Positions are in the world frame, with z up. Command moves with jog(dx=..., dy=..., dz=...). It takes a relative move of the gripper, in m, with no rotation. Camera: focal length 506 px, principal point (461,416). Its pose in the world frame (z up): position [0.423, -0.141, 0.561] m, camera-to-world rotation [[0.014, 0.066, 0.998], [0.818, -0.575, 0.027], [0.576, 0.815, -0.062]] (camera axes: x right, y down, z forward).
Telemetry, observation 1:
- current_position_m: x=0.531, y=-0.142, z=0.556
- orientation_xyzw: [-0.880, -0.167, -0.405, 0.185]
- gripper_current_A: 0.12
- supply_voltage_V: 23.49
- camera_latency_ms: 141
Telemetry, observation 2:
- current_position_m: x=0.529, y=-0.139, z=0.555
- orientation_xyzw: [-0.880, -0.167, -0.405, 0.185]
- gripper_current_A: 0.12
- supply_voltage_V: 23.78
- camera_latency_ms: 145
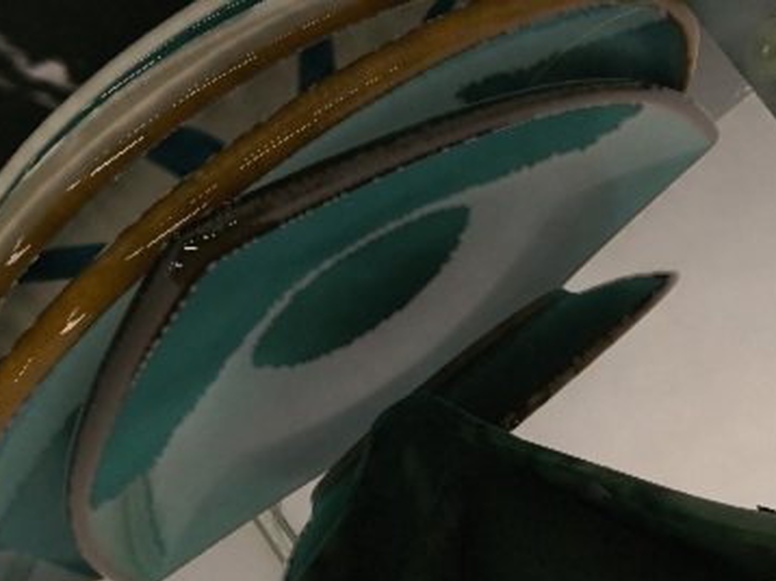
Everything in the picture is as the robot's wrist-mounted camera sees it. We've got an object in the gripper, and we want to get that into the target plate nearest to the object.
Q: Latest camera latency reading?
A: 145 ms

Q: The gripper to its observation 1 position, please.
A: jog(dx=0.002, dy=-0.003, dz=0.001)

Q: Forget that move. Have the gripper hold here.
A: jog(dx=0.000, dy=0.000, dz=0.000)
